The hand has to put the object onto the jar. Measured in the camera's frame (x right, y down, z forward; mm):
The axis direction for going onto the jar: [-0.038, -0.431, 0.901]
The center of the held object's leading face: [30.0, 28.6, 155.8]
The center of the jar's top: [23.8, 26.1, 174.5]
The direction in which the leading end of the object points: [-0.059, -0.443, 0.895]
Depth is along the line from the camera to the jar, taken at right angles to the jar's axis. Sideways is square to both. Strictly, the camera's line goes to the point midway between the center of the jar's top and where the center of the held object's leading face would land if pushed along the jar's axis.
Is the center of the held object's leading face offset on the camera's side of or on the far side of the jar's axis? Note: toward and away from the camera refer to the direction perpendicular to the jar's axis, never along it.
Camera's side

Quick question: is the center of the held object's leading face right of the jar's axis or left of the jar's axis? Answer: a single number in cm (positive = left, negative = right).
-0.71

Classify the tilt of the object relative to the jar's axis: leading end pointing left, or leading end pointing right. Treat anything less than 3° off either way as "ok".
ok

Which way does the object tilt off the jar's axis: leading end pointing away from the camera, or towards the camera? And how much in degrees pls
Towards, 1°
